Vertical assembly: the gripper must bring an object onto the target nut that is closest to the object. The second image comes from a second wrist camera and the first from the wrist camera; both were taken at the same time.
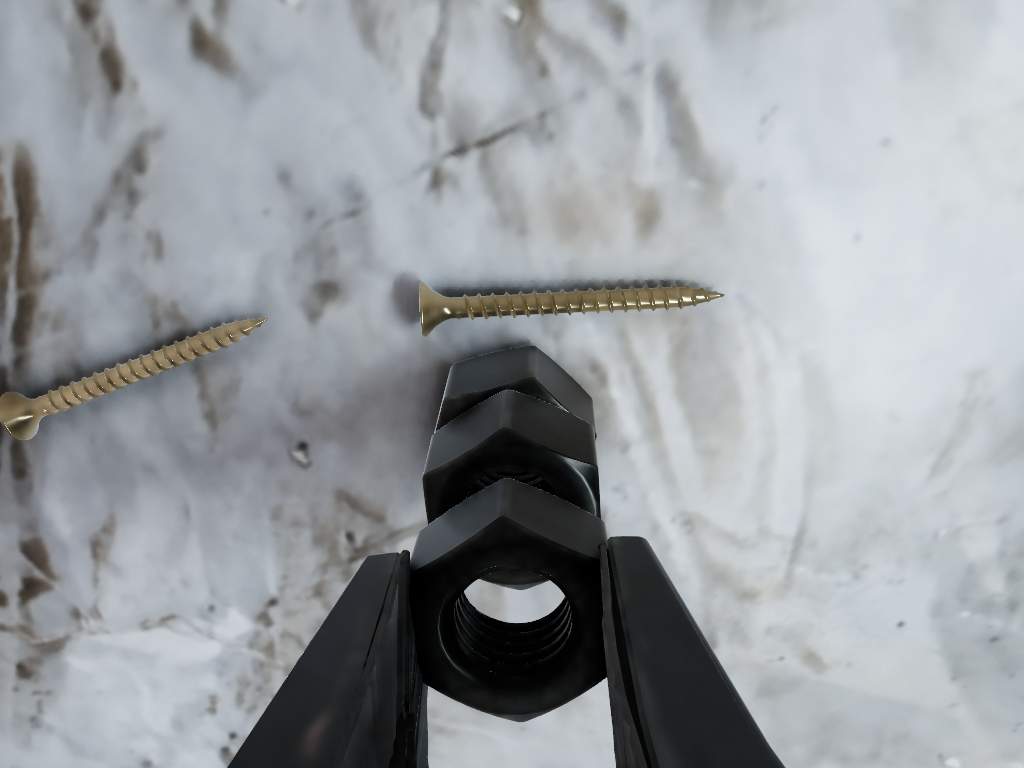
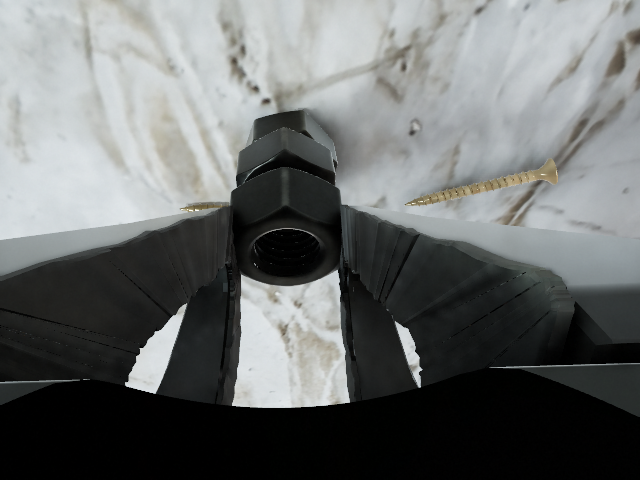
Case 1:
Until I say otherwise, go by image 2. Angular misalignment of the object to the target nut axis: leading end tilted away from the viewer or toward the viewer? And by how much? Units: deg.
10 degrees toward
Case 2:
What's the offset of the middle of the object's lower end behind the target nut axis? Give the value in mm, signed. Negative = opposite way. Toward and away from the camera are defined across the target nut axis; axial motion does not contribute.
-3
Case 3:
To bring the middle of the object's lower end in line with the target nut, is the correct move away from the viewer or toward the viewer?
Away
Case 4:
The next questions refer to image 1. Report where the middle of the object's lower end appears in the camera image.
[515, 570]
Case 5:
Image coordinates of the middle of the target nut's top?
[513, 518]
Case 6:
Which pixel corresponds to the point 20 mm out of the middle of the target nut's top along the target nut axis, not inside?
[507, 637]
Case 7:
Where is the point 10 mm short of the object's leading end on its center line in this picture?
[512, 618]
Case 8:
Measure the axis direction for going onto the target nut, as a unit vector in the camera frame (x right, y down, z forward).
[0.03, -0.45, 0.89]
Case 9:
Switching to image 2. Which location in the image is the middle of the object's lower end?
[286, 208]
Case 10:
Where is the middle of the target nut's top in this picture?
[287, 201]
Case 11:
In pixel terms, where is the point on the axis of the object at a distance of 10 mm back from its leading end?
[287, 246]
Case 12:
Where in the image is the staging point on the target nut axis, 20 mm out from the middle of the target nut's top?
[289, 264]
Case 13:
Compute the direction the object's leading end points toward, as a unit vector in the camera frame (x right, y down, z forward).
[-0.06, -0.76, 0.64]
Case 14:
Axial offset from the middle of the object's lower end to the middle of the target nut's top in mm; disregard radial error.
6 mm
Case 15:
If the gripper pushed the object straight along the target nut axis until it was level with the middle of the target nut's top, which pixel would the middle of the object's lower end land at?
[285, 190]
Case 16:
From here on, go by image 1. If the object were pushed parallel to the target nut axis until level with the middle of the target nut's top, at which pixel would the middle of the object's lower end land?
[516, 537]
